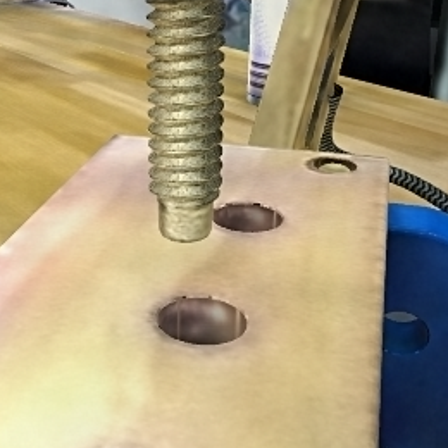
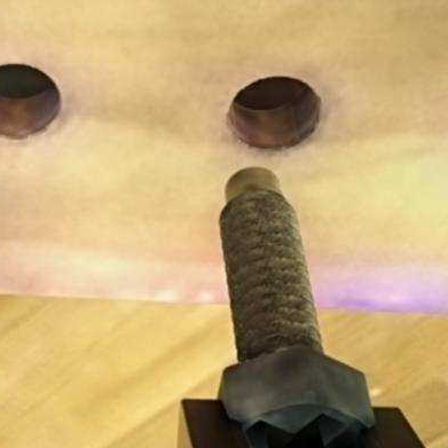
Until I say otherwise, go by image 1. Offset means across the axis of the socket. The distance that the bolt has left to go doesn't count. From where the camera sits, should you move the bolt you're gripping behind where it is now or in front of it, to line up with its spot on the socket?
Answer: In front

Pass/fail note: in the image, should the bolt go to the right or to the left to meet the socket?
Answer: To the right

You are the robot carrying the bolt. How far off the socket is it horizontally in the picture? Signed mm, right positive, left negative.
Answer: -2.9 mm
